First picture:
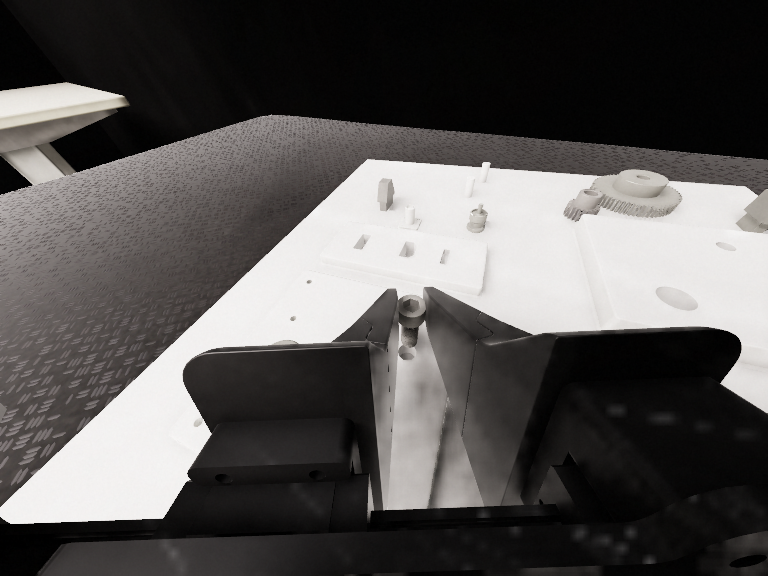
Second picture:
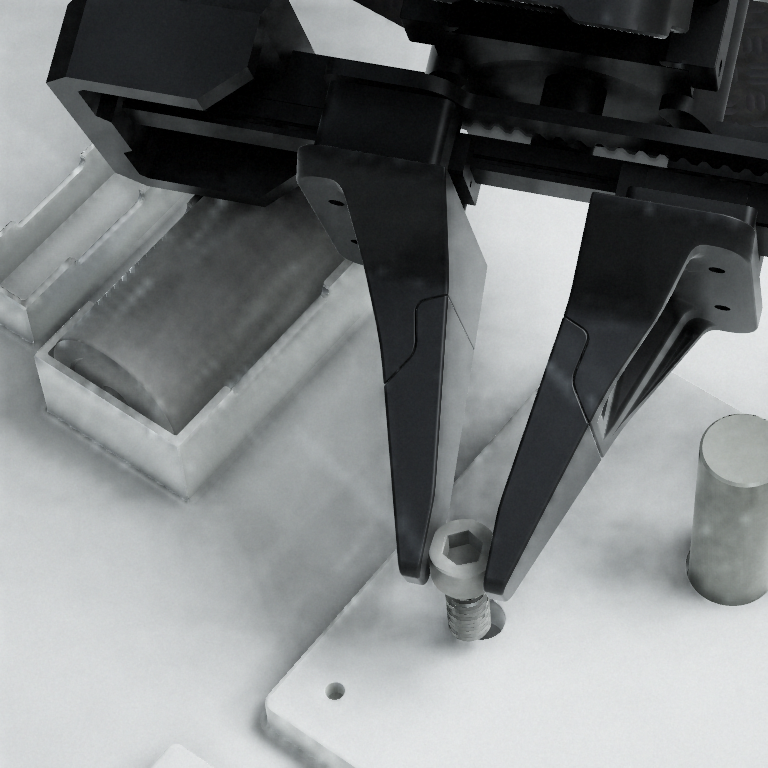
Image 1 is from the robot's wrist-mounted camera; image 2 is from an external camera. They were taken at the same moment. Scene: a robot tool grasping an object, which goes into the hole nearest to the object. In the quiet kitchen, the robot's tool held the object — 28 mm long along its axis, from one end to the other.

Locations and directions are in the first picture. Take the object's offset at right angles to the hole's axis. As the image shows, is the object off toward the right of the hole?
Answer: Yes
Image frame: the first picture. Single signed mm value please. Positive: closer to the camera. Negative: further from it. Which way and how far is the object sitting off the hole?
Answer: -4
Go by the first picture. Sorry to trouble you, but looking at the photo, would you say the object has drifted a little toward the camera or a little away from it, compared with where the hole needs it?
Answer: away
